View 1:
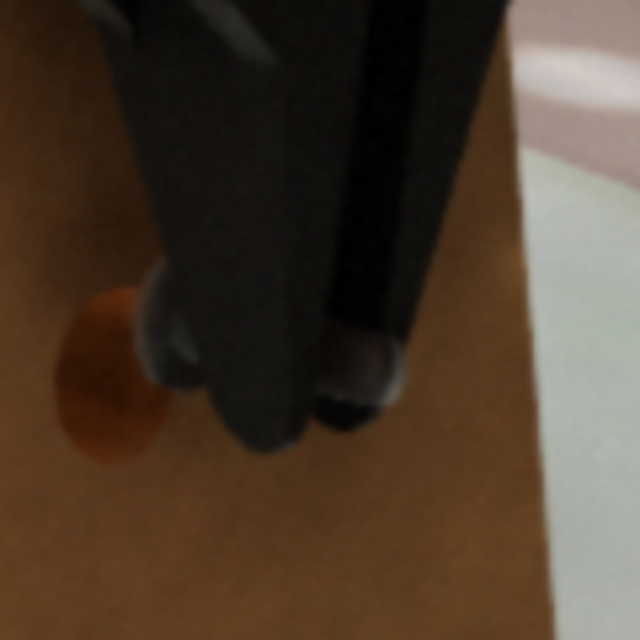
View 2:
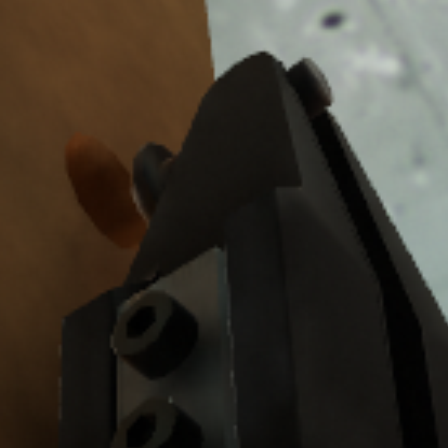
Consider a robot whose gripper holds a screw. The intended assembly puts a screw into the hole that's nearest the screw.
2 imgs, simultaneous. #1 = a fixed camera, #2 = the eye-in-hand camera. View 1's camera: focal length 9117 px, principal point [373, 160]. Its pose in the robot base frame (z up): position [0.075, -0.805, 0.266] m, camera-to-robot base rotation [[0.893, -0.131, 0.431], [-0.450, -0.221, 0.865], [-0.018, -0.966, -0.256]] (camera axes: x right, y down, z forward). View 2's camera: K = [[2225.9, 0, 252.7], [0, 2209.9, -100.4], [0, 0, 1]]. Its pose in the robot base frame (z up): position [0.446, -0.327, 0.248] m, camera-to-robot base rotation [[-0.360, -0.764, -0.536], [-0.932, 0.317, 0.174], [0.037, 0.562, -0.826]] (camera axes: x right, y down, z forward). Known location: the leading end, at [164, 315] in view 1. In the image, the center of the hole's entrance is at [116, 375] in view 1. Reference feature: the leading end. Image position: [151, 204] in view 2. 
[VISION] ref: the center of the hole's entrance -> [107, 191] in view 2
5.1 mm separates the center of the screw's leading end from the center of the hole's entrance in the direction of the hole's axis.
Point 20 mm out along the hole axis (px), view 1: [325, 432]
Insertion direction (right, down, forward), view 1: [-0.70, -0.17, 0.69]
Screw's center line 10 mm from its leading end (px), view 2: [239, 148]
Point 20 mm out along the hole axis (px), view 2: [278, 79]
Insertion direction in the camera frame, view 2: [-0.77, 0.54, 0.33]
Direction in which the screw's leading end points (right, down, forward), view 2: [-0.78, 0.53, 0.33]
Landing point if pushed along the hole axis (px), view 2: [108, 231]
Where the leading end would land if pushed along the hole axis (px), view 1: [111, 301]
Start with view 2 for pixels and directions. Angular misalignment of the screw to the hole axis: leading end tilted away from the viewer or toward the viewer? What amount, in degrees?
0.0 deg
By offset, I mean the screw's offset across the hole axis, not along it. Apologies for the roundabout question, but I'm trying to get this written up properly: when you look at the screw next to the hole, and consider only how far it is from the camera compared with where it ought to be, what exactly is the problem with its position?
It's too close to the camera
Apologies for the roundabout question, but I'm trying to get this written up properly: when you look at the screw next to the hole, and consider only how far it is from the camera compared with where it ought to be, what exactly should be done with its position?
Move it farther from the camera
